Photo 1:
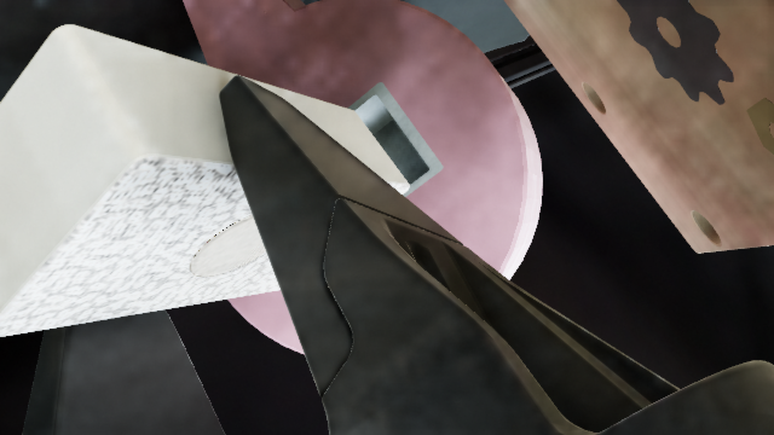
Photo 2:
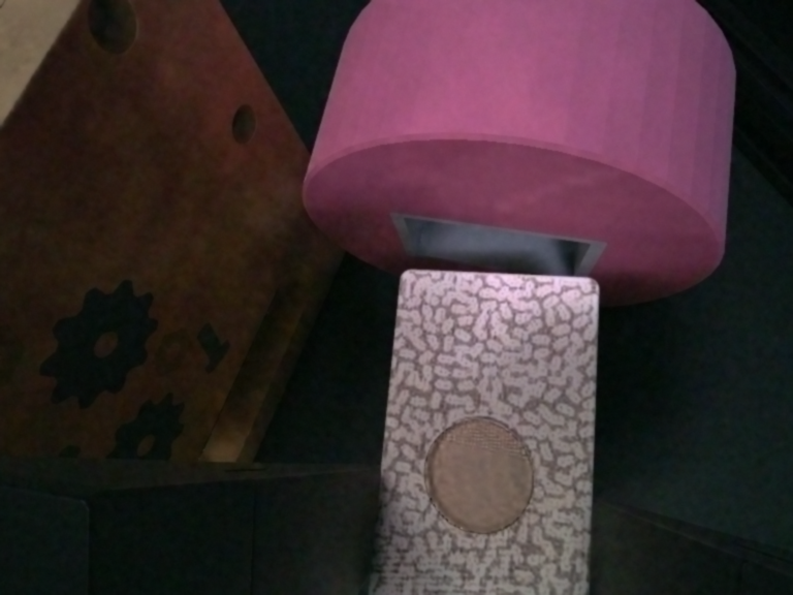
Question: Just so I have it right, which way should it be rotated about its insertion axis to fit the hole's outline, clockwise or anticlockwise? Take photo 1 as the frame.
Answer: Clockwise
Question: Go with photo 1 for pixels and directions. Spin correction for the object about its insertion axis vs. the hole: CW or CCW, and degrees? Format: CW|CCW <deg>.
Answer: CW 3
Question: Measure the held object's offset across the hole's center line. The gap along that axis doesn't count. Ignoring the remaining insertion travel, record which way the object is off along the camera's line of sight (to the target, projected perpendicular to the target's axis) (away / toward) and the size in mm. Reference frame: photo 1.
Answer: Toward, 1.0 mm
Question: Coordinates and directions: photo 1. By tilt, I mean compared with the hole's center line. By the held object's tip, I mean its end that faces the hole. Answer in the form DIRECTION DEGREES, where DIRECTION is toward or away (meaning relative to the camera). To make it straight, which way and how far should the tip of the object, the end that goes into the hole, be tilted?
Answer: away 7
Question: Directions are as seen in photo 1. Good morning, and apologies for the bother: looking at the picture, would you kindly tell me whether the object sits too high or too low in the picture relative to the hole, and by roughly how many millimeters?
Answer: Too low, by 5.1 mm
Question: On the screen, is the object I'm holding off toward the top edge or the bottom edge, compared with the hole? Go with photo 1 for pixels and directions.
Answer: bottom
